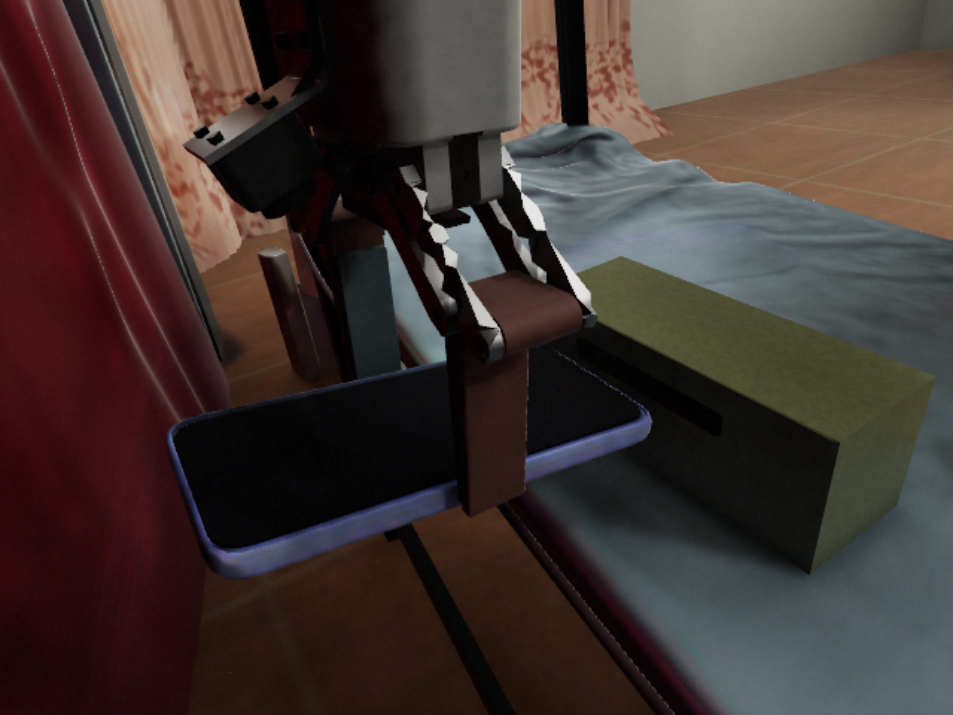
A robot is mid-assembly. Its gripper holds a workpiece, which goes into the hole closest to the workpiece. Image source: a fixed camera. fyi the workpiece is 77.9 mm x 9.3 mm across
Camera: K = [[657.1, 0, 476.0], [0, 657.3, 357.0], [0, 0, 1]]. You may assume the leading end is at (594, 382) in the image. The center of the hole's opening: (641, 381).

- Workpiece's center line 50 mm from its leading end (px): (495, 410)
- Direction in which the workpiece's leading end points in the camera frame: [0.85, -0.19, 0.50]
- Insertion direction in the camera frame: [0.83, -0.36, 0.42]
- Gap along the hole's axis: 9.8 mm
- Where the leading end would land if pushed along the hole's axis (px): (612, 374)
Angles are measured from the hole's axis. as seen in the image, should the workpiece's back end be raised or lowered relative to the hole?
it should be lowered.
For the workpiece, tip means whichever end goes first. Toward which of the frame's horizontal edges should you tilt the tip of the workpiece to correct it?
Toward the top edge
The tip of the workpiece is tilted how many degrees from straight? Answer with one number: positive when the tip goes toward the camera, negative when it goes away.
-7°
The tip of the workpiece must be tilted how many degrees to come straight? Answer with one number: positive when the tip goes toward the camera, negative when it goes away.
+7°
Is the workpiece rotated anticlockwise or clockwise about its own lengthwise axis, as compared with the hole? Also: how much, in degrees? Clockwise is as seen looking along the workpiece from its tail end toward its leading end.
Clockwise, 1 degree
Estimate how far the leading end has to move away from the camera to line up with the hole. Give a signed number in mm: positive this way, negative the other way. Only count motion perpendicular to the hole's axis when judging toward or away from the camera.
-15.3
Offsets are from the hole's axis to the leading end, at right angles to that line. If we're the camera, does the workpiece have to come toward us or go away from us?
toward us
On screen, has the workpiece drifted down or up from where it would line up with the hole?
Up
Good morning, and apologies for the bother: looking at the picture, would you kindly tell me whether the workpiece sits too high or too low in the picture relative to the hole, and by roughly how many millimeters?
Too high, by 8.2 mm
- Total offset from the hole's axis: 17.4 mm
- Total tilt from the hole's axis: 11 degrees
